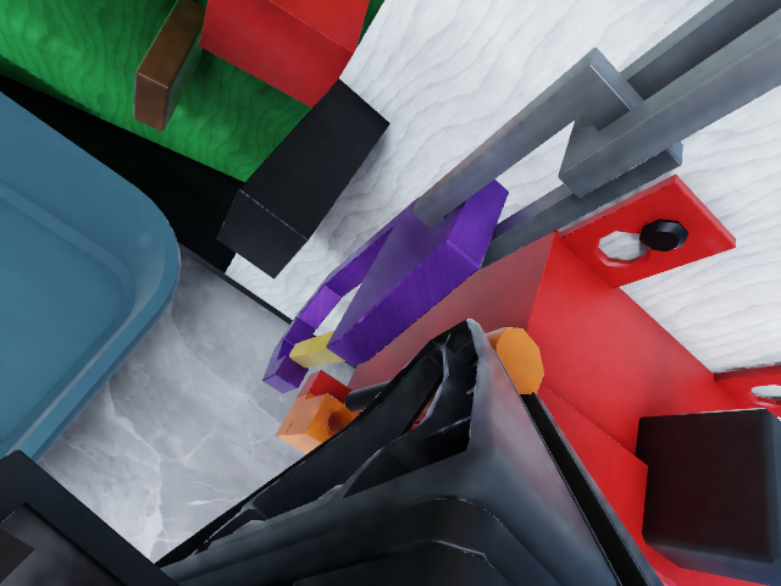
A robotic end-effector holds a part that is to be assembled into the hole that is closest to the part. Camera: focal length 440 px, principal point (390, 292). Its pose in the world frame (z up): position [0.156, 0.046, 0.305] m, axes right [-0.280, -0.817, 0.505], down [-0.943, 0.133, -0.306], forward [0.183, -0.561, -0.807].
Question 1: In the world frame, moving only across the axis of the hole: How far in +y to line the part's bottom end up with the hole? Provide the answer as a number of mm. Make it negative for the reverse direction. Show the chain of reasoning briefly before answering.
Move down in the image ≈ 5.9 mm, along [-0.99, 0.10, 0.00]
Move away from the camera ≈ 0.3 mm, along [-0.10, -0.99, 0.00]
y: 5.9 × 0.1 + 0.3 × -0.99 = 0.3 mm
Answer: 0.3
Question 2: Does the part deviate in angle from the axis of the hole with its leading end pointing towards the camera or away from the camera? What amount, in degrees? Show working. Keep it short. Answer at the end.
Leading end at (348, 403)
50 mm back along its center line: (439, 380)
If it were straight, that would be at (428, 383)
The difference has a component of 11.5 px away from the camera
At about 2.98 px/mm, that's 11.5 / 2.98 = 3.9 mm
Its tail end leans asin(3.9 / 50) = 4° that way, so its leading end points towards the camera
Answer: Towards, 4°
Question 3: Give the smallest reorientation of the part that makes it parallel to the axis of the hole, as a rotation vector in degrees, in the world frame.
[-4, 0, 0]
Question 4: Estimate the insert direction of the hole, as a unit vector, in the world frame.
[0.00, 0.00, -1.00]
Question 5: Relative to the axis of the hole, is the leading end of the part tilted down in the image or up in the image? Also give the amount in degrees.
0°
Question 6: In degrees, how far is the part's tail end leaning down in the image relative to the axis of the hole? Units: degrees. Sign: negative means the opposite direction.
0
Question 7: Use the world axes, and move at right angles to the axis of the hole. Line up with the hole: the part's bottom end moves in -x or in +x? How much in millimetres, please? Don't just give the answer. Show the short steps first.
Move down in the image ≈ 5.9 mm, along [-0.99, 0.10, 0.00]
Move away from the camera ≈ 0.3 mm, along [-0.10, -0.99, 0.00]
x: 5.9 × -0.99 + 0.3 × -0.1 = -5.9 mm
Answer: -x, 5.9 mm
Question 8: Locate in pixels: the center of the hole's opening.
(340, 422)
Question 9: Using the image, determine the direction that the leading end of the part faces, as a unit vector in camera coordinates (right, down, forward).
[-0.57, 0.31, 0.76]
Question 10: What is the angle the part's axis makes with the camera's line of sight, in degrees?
30°
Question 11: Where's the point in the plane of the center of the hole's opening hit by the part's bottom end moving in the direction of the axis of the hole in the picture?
(337, 406)
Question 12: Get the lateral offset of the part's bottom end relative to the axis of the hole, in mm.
5.9 mm
